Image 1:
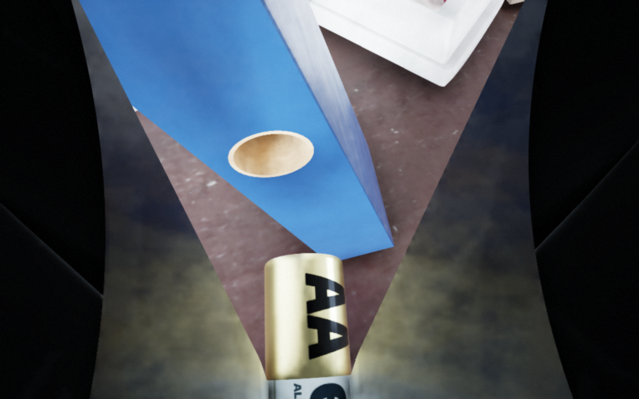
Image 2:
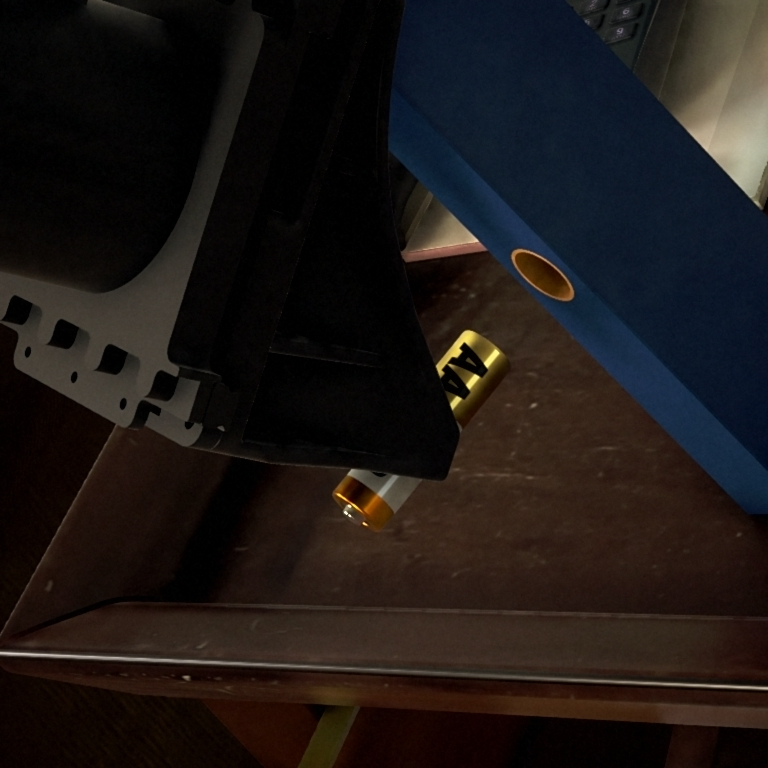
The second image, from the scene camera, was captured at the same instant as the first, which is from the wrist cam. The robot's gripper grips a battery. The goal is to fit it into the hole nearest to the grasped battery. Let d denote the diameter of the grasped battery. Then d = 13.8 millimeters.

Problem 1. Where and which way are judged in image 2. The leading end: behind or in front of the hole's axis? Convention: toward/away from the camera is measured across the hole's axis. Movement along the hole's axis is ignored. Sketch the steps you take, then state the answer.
Image 2: leading end at [488, 348], hole at [542, 275]
Image 1: leading end at [303, 262], hole at [271, 156]
Let g be the gap along the axis, d the offset away from image 2's camera, and s the offset to the right in image 2
s ≈ 0.6 mm
In image 2 it looks 20.6 mm out along the axis: 0.92 g + 0.38 d = 20.6
In image 1 it looks 2.9 mm across the axis (right is positive): -0.77 d + 0.64 s = 2.9
Solving: g = 23.7 mm, d = -3.3 mm
=> In front
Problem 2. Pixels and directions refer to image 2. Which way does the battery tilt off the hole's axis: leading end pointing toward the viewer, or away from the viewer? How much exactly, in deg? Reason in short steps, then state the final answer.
If it were straight, the battery would be seen about 69° from end-on
It's seen about 76° from end-on
Its rear end leans 76 - 69 = 7° away from the viewer, so its leading end points toward the viewer
=> Toward, 7°
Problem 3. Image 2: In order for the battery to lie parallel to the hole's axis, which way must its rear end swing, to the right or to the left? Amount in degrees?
Right, 1°
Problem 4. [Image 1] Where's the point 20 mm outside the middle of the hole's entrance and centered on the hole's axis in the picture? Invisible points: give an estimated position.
[284, 248]
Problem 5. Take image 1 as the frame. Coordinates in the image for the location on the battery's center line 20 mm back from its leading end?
[309, 385]
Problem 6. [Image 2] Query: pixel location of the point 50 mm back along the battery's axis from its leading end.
[351, 517]
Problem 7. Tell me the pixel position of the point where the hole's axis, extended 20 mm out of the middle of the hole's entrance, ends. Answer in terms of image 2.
[493, 339]
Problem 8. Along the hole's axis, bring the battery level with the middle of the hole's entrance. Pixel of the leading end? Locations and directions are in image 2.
[547, 272]
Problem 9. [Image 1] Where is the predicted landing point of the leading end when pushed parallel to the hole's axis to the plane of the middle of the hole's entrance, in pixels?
[285, 150]
